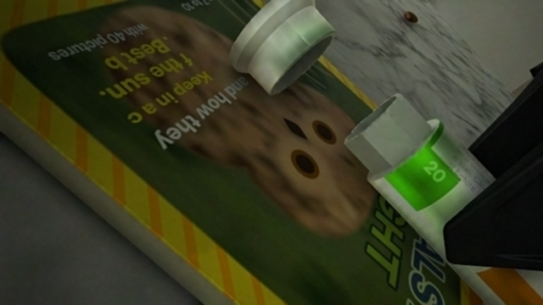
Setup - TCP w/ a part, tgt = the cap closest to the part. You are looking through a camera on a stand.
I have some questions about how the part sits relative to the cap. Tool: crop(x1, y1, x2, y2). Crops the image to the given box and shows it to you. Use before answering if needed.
crop(190, 0, 480, 290)
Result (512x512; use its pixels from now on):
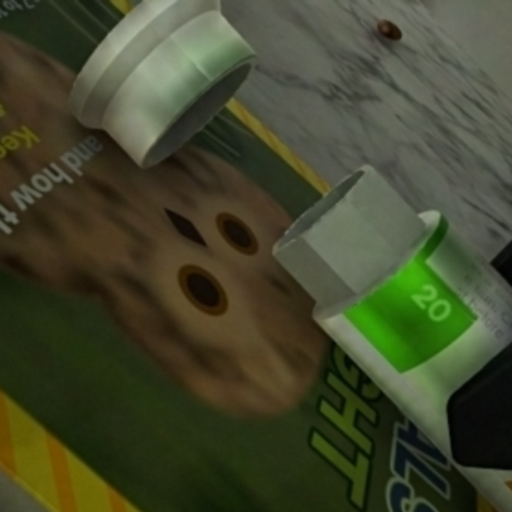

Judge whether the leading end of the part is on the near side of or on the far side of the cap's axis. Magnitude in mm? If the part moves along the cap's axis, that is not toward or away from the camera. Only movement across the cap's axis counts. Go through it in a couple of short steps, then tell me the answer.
Leading end at [319, 208], cap at [199, 114]
Gap along the axis ≈ 27.3 mm
Pushed straight in, it lands at [216, 97]
Its miss has a component of 0.4 px to the near side
Scale that way ≈ 0.92 px/mm
Offset = 0.4 / 0.92 = 0.4 mm
Answer: near side, 0.4 mm

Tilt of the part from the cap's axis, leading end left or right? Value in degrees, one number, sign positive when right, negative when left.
-1

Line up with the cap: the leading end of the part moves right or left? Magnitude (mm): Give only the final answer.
left, 4.4 mm

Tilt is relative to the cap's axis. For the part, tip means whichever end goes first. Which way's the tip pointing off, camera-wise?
Toward the camera.

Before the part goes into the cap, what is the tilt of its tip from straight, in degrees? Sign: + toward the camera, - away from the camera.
+4°

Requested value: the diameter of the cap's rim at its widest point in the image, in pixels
142 px

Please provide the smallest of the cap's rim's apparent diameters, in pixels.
23 px

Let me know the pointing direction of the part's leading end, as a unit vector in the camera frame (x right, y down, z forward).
[-0.69, -0.72, -0.01]
